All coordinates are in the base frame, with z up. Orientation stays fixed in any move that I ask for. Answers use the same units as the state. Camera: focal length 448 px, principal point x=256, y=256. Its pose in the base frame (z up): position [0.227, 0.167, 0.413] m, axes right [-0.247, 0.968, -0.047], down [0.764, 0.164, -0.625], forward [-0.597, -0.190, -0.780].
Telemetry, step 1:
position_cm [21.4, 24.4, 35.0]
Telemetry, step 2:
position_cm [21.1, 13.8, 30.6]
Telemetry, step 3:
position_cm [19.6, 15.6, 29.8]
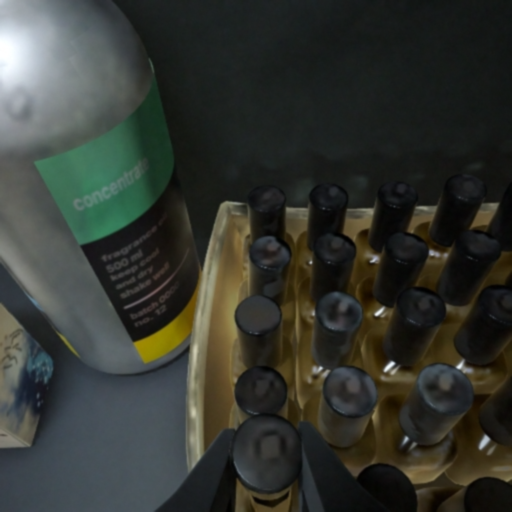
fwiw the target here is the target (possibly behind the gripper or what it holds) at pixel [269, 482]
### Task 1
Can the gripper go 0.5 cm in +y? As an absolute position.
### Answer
[19.6, 16.1, 29.8]
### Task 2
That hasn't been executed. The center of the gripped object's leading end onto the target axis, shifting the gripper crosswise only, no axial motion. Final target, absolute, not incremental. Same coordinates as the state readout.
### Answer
[19.9, 15.7, 29.8]
